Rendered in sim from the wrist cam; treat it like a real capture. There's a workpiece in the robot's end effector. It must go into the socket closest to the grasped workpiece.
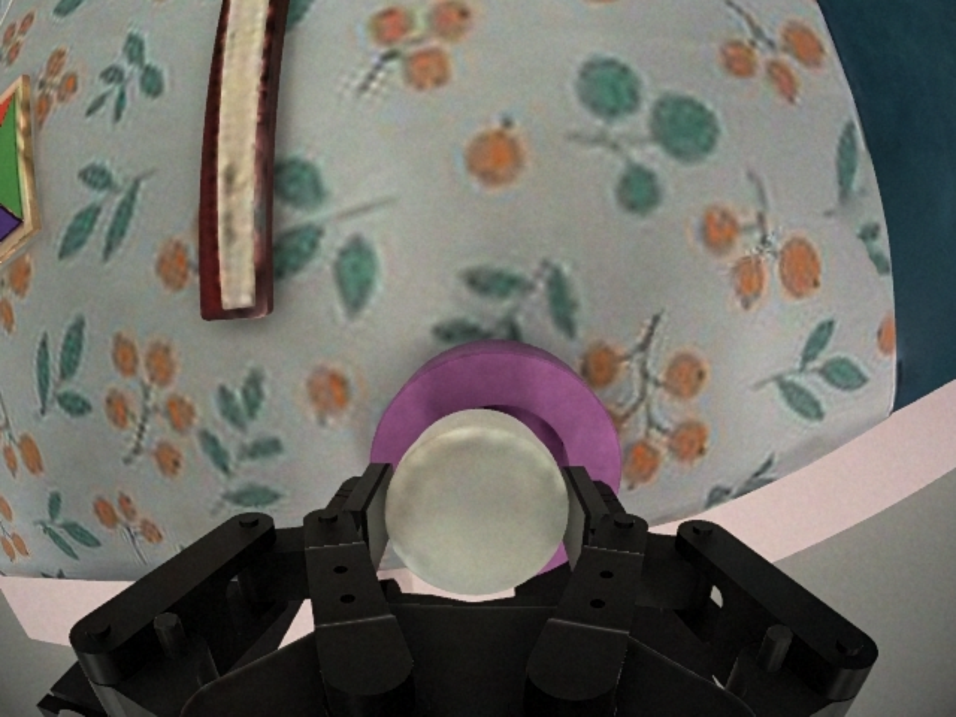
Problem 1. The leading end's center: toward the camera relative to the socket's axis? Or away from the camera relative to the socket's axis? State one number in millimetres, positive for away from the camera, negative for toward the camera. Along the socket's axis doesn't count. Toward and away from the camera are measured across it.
-8
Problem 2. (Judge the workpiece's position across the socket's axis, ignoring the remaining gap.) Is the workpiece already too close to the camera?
Yes
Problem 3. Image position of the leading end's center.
(476, 480)
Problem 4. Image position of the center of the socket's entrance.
(495, 478)
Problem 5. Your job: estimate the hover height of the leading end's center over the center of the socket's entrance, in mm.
21 mm
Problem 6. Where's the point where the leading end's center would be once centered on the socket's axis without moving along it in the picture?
(496, 502)
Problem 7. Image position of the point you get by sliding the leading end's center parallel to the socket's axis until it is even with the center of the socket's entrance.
(478, 458)
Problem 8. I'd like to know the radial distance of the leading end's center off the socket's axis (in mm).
11 mm
